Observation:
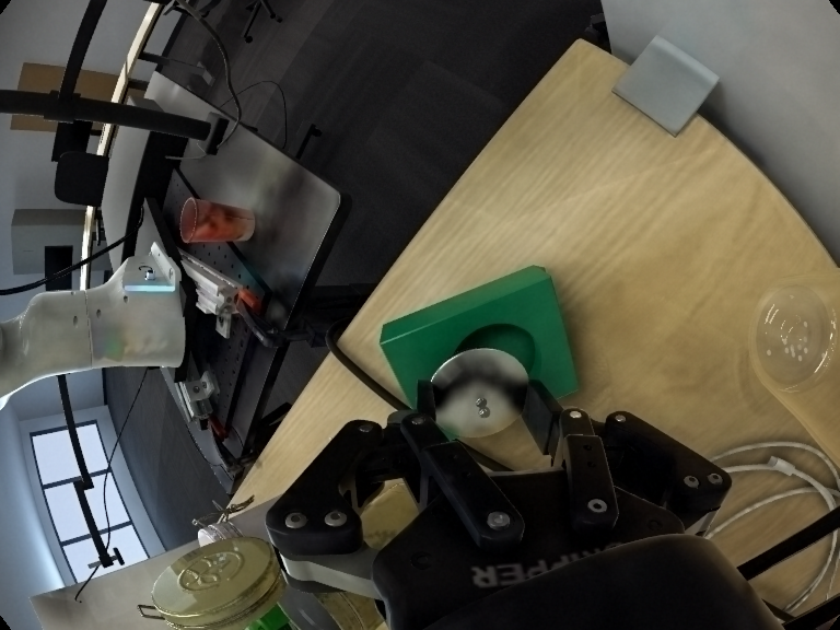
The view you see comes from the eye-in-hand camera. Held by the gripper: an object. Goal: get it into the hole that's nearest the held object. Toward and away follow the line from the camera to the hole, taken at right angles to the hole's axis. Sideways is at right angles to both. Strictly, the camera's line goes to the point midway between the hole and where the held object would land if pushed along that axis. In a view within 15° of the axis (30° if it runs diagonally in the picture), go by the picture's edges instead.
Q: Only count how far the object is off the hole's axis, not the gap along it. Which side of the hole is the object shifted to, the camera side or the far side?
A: The camera side, 8.1 mm.
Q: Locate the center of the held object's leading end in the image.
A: [476, 388]
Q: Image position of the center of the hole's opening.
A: [497, 368]
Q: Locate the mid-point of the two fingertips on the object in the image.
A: [477, 394]
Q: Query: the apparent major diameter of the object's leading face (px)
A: 91 px
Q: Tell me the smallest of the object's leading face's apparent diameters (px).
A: 77 px
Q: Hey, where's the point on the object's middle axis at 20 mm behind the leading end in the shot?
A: [483, 410]
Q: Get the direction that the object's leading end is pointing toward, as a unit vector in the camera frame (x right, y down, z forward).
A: [-0.02, -0.32, 0.95]
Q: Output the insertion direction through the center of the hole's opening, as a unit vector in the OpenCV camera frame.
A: [-0.03, -0.32, 0.95]
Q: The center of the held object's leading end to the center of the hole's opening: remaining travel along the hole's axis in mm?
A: 24.5 mm
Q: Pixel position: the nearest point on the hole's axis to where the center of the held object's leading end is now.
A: [507, 389]
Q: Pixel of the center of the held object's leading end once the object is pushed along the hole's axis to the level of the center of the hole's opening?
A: [469, 366]
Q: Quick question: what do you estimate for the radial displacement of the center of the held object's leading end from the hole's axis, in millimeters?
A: 16.2 mm
